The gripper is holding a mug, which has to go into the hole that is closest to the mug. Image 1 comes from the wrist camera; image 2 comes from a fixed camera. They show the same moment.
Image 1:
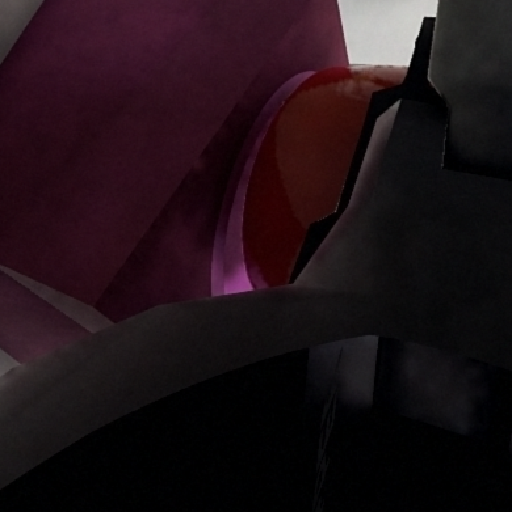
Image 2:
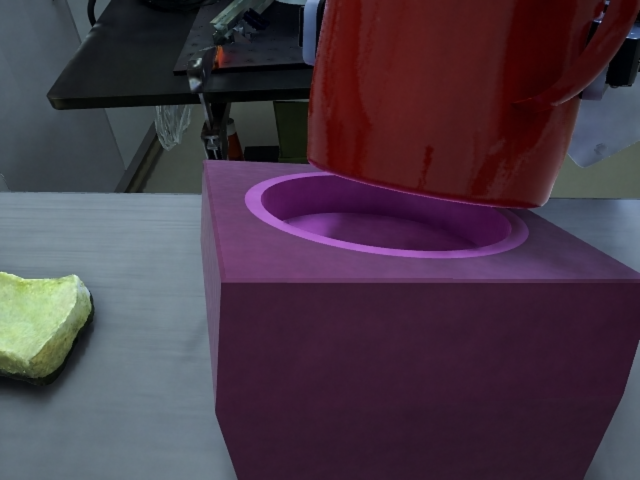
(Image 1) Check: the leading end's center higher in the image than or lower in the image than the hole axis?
Higher

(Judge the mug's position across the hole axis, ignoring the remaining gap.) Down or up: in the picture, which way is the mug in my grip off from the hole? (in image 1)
up

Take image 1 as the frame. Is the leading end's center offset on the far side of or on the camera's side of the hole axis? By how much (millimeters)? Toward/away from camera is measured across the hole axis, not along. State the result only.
7.5 mm to the camera's side

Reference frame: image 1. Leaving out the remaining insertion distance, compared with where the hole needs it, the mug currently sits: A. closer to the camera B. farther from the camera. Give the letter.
A

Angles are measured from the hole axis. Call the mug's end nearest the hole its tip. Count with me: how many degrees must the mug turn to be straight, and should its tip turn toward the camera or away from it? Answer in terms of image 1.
8 degrees, toward the camera.

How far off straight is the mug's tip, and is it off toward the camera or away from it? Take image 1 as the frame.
8°, away from the camera
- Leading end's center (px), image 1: (317, 185)
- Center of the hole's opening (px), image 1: (296, 205)
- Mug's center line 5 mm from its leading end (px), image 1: (331, 189)
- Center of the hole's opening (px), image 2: (383, 206)
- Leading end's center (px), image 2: (420, 183)
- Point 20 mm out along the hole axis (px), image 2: (391, 146)
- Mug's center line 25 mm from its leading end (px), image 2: (436, 106)
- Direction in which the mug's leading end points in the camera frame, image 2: [-0.17, 0.96, 0.22]
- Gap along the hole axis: 9.1 mm
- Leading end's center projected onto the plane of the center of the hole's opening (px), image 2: (416, 210)
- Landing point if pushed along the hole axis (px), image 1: (293, 179)
